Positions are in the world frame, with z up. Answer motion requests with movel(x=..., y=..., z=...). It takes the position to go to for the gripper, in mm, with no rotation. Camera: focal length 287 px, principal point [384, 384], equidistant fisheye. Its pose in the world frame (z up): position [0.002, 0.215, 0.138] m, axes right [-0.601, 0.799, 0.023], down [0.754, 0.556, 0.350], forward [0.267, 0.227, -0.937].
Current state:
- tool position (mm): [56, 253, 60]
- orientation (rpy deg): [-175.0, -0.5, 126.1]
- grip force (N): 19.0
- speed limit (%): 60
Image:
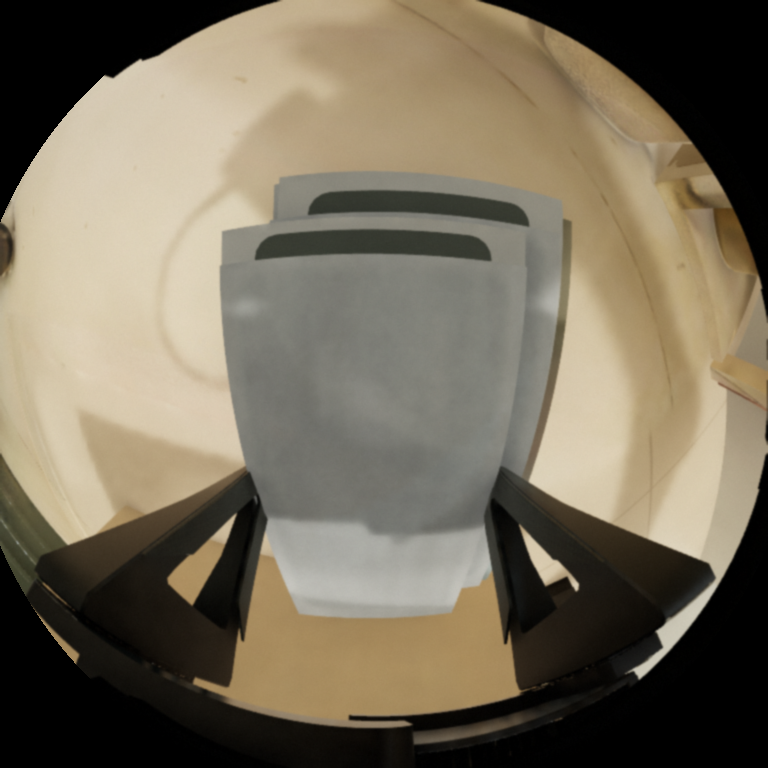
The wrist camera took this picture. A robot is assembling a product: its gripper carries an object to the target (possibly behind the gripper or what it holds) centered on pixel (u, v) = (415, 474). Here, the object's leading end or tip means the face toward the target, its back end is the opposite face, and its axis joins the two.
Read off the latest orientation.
[-175.0, -0.5, 126.1]
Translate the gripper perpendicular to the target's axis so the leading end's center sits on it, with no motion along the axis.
movel(x=39, y=258, z=60)
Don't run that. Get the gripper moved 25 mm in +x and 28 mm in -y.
movel(x=81, y=225, z=60)
